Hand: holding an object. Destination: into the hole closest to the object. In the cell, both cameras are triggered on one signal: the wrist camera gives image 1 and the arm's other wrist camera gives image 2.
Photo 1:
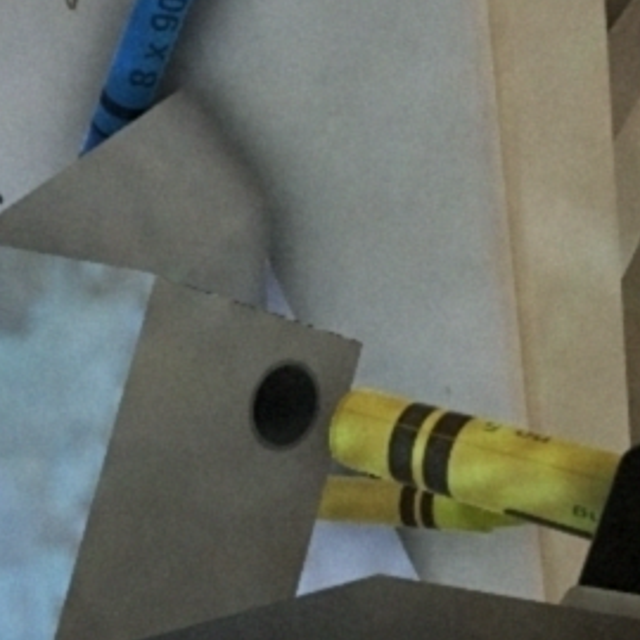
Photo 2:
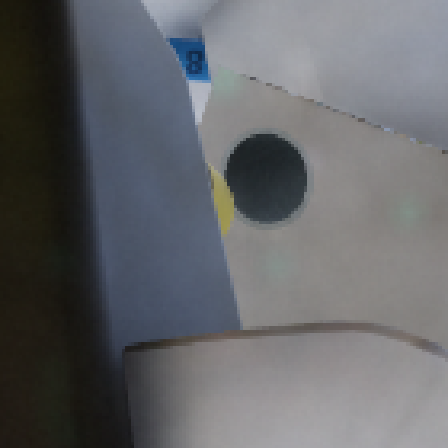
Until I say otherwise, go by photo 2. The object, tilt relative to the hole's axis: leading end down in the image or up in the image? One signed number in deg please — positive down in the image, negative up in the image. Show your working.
Leading end at (194, 210)
10 mm back along its center line: (158, 178)
If it were straight, that would be at (146, 203)
The difference has a component of 27.2 px up in the image
At about 12.18 px/mm, that's 27.2 / 12.18 = 2.2 mm
Its tail end leans asin(2.2 / 10) = 13° that way, so its leading end points down in the image
Final answer: 13

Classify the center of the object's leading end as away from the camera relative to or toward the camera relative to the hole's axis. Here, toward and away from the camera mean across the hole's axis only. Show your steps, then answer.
Photo 2: leading end at (194, 210), hole at (265, 177)
Photo 1: leading end at (350, 425), hole at (285, 405)
Let g be the gap along the axis, d the offset away from photo 2's camera, and s the offset downward in photo 2
s ≈ 4.3 mm
In photo 2 it looks 5.9 mm out along the axis: 0.35 g + 0.94 d - 0.05 s = 5.9
In photo 1 it looks 6.9 mm out along the axis: 0.67 g - 0.18 d - 0.72 s = 6.9
Solving: g = 15.2 mm, d = 0.9 mm
Final answer: Away

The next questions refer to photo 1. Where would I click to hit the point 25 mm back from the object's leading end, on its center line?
(577, 489)

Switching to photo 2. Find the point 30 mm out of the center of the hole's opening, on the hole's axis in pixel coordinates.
(139, 147)

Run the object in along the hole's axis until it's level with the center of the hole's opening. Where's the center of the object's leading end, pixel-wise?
(252, 218)

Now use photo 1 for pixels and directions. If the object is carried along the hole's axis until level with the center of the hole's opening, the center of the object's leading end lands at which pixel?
(256, 399)
